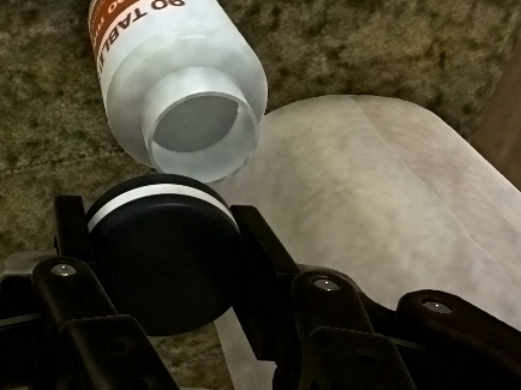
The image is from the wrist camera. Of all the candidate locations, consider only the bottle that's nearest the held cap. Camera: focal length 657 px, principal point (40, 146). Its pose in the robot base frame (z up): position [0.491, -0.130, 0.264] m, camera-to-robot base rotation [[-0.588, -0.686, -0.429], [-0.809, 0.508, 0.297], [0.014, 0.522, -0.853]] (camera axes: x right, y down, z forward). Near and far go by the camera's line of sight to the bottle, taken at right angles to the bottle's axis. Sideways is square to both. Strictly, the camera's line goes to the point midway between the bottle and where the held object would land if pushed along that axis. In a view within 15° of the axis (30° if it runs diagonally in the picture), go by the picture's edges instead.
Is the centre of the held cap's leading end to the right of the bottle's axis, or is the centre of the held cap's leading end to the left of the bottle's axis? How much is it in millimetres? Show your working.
Leading end at (156, 240), bottle at (203, 141)
Gap along the axis ≈ 30.0 mm
Pushed straight on, it lands at (139, 174)
Its miss has a component of 71.2 px to the left
Scale that way ≈ 3.52 px/mm
Offset = 71.2 / 3.52 = 20.2 mm
So: Left, 20.2 mm
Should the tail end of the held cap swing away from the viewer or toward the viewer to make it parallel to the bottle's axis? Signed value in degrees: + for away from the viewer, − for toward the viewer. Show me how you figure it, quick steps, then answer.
Leading end at (156, 240)
10 mm back along its center line: (162, 264)
If it were straight, that would be at (162, 266)
The difference has a component of 2.3 px toward the viewer
At about 3.13 px/mm, that's 2.3 / 3.13 = 0.7 mm
Its tail end leans asin(0.7 / 10) = 4° that way, so its leading end points away from the viewer
So: +4
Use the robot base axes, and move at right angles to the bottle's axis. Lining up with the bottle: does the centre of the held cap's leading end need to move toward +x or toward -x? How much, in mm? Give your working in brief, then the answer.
Move to the right ≈ 20.2 mm, along [-0.25, -0.97, 0.00]
Move away from the viewer ≈ -4.1 mm, along [-0.97, 0.25, 0.00]
x: 20.2 × -0.25 + -4.1 × -0.97 = -1.1 mm
So: -x, 1.1 mm
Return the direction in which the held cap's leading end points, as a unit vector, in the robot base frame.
[-0.07, 0.02, -1.00]
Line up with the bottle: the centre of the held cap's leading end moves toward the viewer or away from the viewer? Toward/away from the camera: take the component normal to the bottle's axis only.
Toward
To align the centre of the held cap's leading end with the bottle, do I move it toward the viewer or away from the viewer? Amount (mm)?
Toward, 4.1 mm
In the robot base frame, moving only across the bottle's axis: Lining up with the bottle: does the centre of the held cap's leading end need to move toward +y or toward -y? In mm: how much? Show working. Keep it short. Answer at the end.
Move to the right ≈ 20.2 mm, along [-0.25, -0.97, 0.00]
Move away from the viewer ≈ -4.1 mm, along [-0.97, 0.25, 0.00]
y: 20.2 × -0.97 + -4.1 × 0.25 = -20.6 mm
So: -y, 20.6 mm
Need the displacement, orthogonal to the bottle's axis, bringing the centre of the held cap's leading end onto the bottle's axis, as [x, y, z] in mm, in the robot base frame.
[-1.1, -20.6, 0.0]
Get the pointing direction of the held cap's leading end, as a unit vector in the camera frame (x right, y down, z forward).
[0.01, -0.46, 0.89]
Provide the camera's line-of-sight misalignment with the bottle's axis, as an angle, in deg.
34 degrees
